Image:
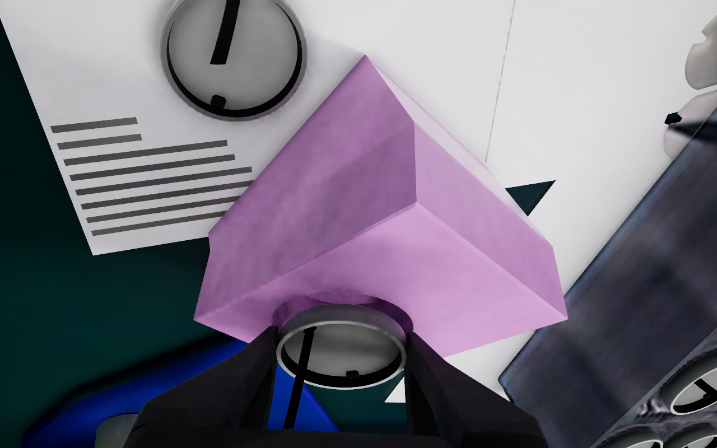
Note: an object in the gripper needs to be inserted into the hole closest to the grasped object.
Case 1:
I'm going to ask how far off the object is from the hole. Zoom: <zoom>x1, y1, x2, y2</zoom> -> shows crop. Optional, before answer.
<zoom>230, 198, 480, 448</zoom>
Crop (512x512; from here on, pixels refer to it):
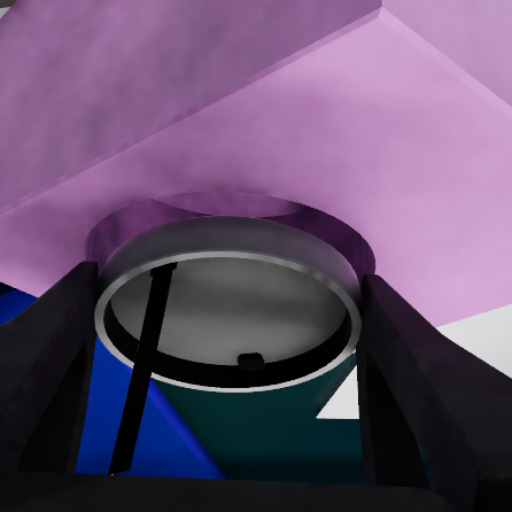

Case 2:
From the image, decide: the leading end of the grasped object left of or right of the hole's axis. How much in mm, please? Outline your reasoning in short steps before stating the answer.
Leading end at (229, 284), hole at (229, 265)
Gap along the axis ≈ 3.7 mm
Pushed straight in, it lands at (231, 265)
Its miss has a component of 1.4 px right
Scale that way ≈ 5.42 px/mm
Offset = 1.4 / 5.42 = 0.3 mm
So: Right, 0.3 mm

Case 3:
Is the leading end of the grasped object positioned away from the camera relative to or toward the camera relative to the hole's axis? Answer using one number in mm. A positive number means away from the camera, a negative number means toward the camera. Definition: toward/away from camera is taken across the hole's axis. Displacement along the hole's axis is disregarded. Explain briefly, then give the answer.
Leading end at (229, 284), hole at (229, 265)
Gap along the axis ≈ 3.7 mm
Pushed straight in, it lands at (231, 265)
Its miss has a component of 0.6 px away from the camera
Scale that way ≈ 2.43 px/mm
Offset = 0.6 / 2.43 = 0.2 mm
So: 0.2

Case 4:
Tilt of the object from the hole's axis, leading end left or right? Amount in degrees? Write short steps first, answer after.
Leading end at (229, 284)
30 mm back along its center line: (222, 441)
If it were straight, that would be at (219, 450)
The difference has a component of 2.5 px right
At about 6.07 px/mm, that's 2.5 / 6.07 = 0.4 mm
Its rear end leans asin(0.4 / 30) = 1° that way, so its leading end points left
So: Left, 1°

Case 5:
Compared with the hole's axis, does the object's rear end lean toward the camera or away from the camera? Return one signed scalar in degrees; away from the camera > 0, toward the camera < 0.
-7

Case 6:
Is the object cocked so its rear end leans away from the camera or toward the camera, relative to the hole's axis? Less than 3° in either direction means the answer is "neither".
Toward

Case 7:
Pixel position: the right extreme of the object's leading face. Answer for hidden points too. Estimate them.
(355, 290)

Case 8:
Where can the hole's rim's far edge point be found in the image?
(225, 324)

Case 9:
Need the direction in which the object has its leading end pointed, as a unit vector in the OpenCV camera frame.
[0.02, -0.71, 0.70]

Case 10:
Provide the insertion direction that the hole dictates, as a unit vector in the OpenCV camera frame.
[0.04, -0.80, 0.60]

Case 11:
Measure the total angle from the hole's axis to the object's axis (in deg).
8°
